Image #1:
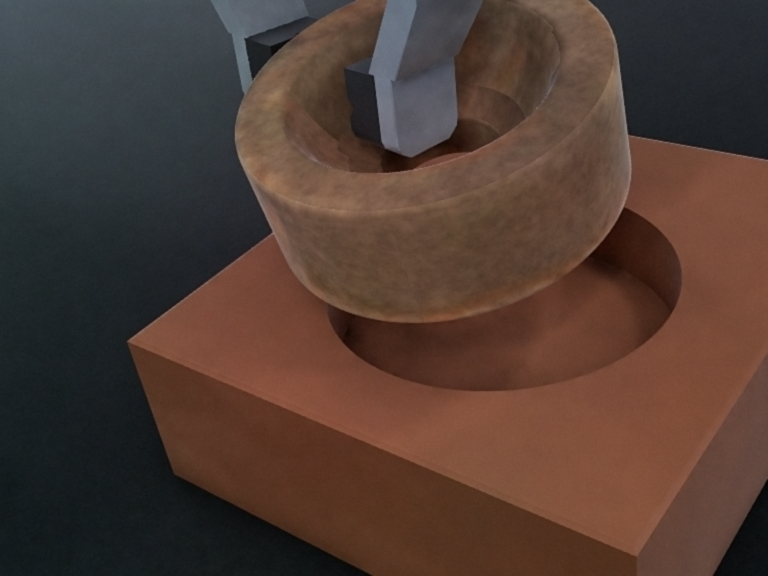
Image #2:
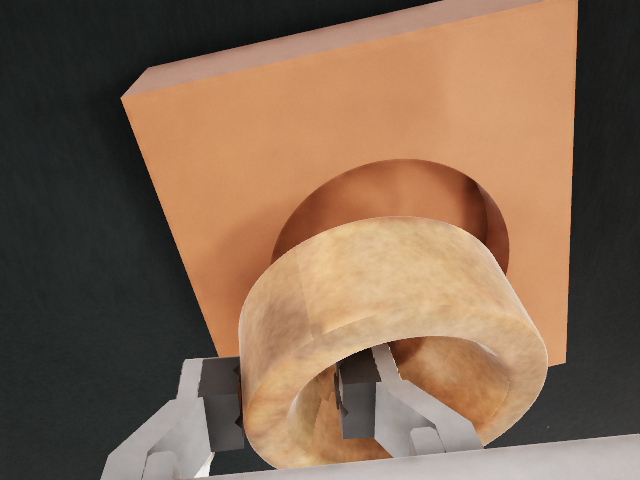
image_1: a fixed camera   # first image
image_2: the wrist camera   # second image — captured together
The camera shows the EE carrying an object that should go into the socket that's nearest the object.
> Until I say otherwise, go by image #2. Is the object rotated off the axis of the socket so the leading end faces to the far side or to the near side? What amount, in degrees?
Near side, 13°
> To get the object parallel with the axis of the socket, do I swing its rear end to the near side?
Yes
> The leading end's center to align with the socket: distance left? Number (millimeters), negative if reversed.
-10.4
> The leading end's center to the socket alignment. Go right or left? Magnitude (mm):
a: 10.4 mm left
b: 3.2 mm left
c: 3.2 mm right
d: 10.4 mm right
d
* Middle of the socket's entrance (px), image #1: [499, 275]
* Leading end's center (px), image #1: [450, 192]
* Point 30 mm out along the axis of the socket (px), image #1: [488, 157]
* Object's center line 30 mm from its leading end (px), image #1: [418, 81]
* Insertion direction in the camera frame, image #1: [0.14, 0.81, 0.56]
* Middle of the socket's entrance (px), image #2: [391, 274]
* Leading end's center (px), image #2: [371, 317]
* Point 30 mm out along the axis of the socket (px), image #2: [415, 331]
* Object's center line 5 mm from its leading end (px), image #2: [375, 330]
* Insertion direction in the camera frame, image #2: [-0.11, -0.47, 0.88]
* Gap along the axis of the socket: 19.3 mm
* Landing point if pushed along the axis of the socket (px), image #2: [360, 282]
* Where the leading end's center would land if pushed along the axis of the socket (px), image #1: [459, 265]
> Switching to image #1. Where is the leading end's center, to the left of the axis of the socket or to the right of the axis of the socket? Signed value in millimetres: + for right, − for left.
-8.8
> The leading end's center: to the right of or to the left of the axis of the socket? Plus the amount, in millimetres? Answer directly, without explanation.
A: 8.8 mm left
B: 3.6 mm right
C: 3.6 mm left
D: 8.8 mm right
A
